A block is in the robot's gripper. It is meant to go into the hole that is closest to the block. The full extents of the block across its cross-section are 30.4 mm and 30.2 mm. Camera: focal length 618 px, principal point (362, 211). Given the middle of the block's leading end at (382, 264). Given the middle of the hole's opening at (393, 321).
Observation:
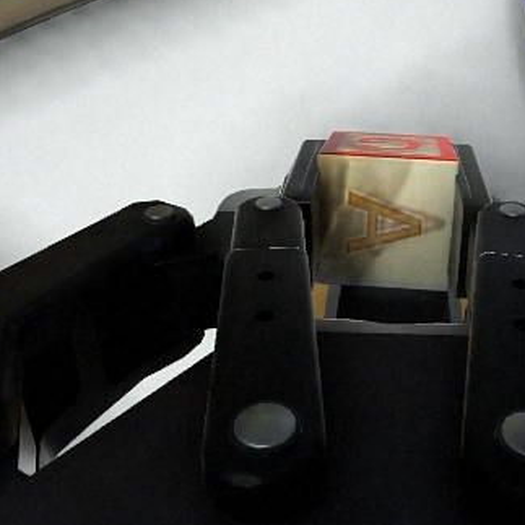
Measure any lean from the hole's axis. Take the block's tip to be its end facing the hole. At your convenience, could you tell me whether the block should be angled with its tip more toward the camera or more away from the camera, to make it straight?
Away

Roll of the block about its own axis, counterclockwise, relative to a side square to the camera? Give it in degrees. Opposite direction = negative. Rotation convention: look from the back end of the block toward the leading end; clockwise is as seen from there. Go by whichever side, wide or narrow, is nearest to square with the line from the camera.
-1

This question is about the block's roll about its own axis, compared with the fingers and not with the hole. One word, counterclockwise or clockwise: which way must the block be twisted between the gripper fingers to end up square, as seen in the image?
counterclockwise
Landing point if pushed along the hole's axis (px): (378, 326)
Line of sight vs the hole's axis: 48°
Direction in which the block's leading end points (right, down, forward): [-0.04, 0.96, 0.29]

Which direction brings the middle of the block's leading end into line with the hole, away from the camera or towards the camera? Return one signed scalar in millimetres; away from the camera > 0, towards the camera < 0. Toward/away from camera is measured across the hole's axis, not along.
+2.3

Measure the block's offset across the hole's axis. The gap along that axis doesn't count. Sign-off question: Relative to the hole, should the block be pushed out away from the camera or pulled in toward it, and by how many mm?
Out away from the camera, 2.3 mm
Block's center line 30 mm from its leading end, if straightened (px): (390, 156)
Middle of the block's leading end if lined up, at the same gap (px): (399, 260)
